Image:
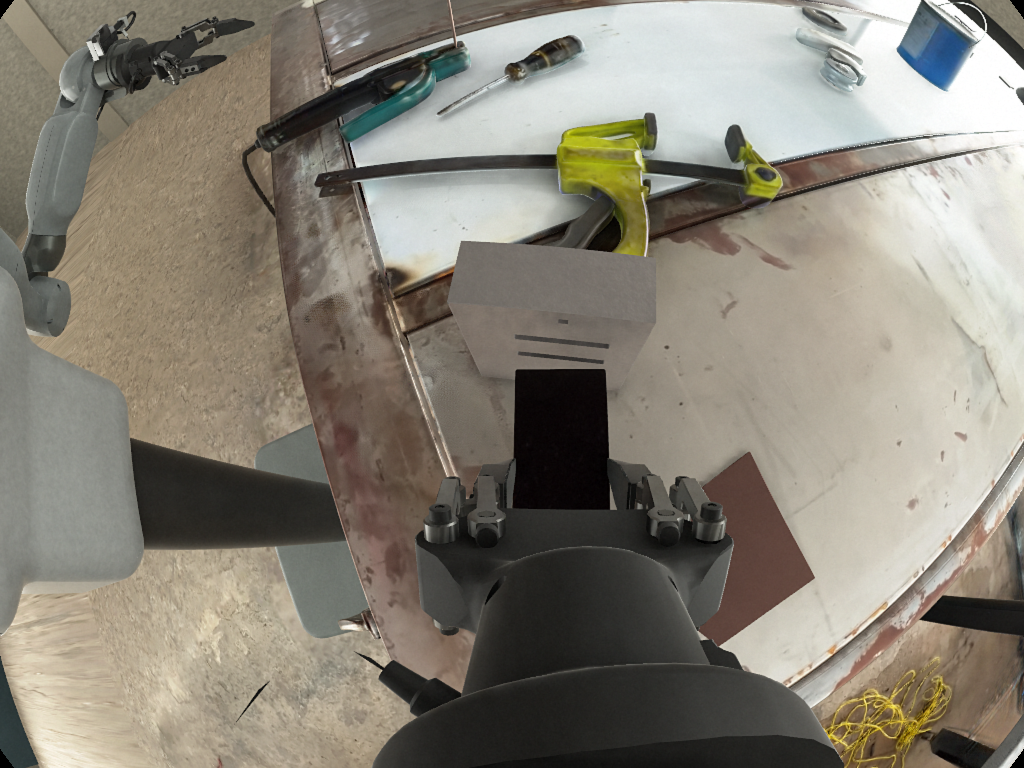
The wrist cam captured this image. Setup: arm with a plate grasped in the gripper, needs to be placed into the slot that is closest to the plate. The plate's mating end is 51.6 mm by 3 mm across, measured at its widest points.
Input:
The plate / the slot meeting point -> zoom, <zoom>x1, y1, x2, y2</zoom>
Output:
<zoom>440, 310, 690, 560</zoom>
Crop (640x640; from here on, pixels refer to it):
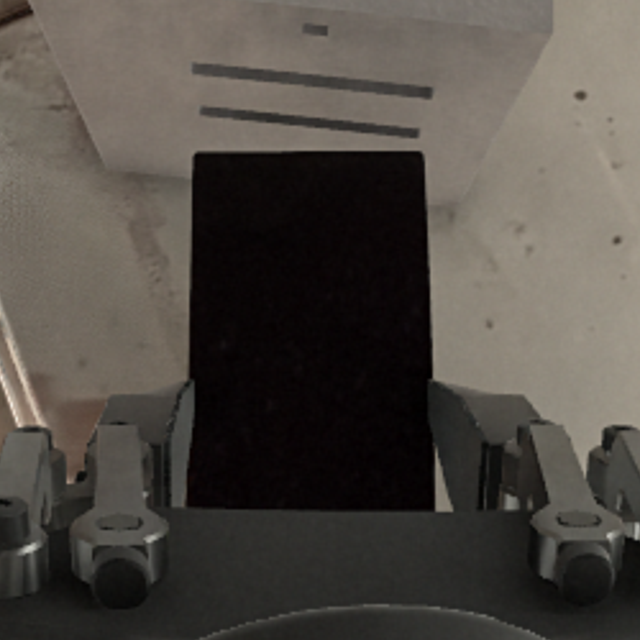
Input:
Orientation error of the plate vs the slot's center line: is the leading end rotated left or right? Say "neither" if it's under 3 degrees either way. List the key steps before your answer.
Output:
Leading end at (308, 152)
50 mm back along its center line: (311, 376)
If it were straight, that would be at (282, 376)
The difference has a component of 28.1 px right
At about 4.74 px/mm, that's 28.1 / 4.74 = 5.9 mm
Its tail end leans asin(5.9 / 50) = 7° that way, so its leading end points left
=> left
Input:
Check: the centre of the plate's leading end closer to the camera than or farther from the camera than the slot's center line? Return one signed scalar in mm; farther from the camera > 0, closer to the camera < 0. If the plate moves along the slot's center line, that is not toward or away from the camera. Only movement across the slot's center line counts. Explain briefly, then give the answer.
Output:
Leading end at (308, 152), slot at (311, 80)
Gap along the axis ≈ 16.4 mm
Pushed straight in, it lands at (315, 85)
Its miss has a component of 4.1 px farther from the camera
Scale that way ≈ 1.69 px/mm
Offset = 4.1 / 1.69 = 2.4 mm
=> 2.4
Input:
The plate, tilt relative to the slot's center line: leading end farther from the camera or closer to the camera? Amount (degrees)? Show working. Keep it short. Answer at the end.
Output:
If it were straight, the plate would be seen about 71° from end-on
It's seen about 70° from end-on
Its tail end leans 71 - 70 = 1° closer to the camera, so its leading end points farther from the camera
=> 1 degree farther
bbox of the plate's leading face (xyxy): [192, 150, 424, 155]
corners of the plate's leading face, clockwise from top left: (192, 151), (424, 150), (422, 155), (193, 155)
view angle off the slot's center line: 67 degrees
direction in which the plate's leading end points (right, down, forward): [0.02, -0.95, 0.31]
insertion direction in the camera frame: [0.14, -0.95, 0.28]
